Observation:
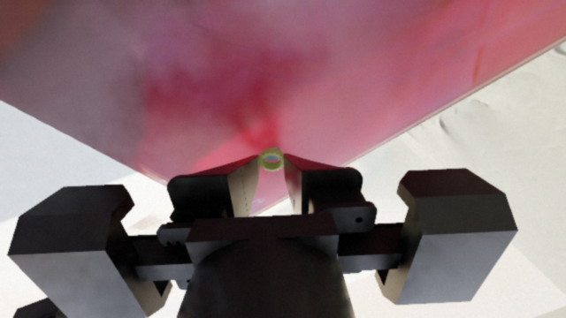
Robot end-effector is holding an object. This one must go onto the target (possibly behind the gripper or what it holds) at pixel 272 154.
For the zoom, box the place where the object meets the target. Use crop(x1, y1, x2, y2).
crop(220, 100, 320, 200)
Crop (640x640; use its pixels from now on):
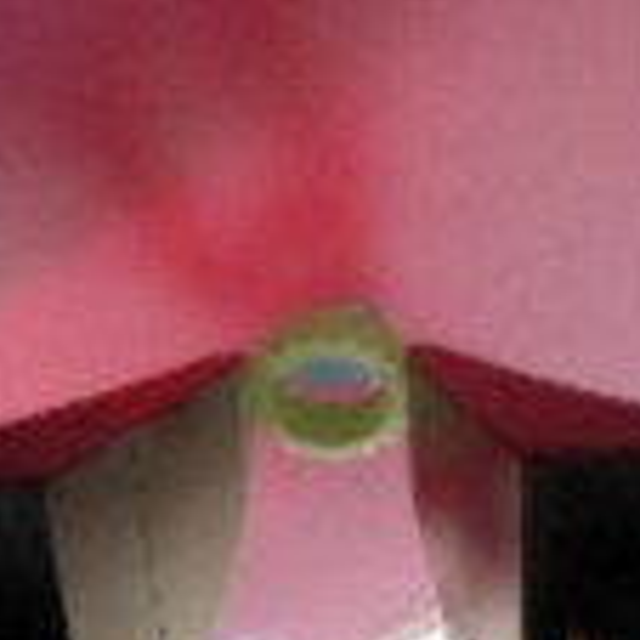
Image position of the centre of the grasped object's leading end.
x=331, y=367
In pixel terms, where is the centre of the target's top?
x=337, y=353
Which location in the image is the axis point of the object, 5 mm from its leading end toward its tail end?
x=330, y=393
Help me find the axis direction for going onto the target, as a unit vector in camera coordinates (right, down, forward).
[-0.26, -0.68, 0.69]
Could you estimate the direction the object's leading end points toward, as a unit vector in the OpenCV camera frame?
[-0.02, -0.67, 0.75]
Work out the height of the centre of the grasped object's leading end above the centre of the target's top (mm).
4.0 mm
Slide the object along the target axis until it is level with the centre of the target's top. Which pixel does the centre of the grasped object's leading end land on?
x=324, y=346
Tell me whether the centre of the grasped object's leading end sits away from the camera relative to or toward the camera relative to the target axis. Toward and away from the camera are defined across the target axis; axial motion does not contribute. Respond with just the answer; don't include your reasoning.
toward
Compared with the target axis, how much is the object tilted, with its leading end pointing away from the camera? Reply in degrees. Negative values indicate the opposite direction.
+5
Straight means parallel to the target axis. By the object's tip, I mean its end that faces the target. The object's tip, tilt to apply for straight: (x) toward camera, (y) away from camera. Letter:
x
